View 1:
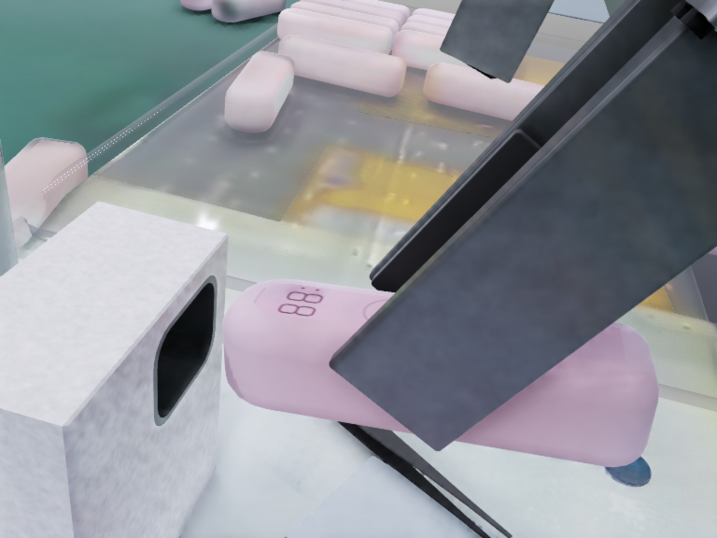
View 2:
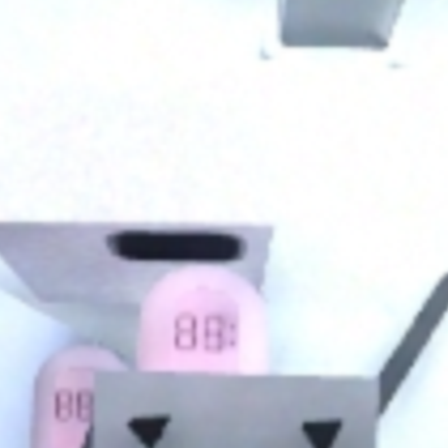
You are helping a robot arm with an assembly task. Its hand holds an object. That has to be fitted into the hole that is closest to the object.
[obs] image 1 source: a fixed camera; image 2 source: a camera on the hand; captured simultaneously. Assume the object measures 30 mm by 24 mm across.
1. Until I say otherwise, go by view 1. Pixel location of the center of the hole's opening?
(187, 348)

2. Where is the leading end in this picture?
(229, 334)

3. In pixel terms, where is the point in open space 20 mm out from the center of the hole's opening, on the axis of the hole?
(267, 370)

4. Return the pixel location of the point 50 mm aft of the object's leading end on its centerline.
(434, 365)

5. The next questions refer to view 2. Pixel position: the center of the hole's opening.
(176, 247)

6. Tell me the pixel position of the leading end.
(203, 277)

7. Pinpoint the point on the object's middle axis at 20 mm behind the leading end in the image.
(201, 355)

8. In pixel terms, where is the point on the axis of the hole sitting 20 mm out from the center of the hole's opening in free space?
(173, 326)

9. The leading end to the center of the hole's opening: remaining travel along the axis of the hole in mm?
8 mm

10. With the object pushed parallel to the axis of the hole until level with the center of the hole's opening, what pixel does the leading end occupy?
(204, 246)

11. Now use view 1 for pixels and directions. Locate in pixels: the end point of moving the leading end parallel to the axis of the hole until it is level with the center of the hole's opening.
(200, 326)

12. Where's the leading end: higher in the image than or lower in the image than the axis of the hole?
higher

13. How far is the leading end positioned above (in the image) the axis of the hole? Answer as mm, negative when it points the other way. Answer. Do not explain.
+6

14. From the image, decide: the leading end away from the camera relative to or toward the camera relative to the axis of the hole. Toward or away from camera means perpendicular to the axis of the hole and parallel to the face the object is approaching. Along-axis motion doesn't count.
away

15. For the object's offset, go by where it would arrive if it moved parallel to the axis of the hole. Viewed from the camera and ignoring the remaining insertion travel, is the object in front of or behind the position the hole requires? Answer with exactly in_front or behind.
behind

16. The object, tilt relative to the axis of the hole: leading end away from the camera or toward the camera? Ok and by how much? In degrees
away, 5°

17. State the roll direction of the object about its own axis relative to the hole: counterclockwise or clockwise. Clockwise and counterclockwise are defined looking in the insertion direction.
clockwise

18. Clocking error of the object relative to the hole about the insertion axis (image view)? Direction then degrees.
CW 5 deg

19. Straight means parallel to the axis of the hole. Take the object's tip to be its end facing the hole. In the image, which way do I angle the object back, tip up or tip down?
Tip up

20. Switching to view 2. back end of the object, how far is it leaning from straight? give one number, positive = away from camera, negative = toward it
-8°

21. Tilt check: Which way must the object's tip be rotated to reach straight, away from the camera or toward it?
The tip must be rotated 8° toward the camera.
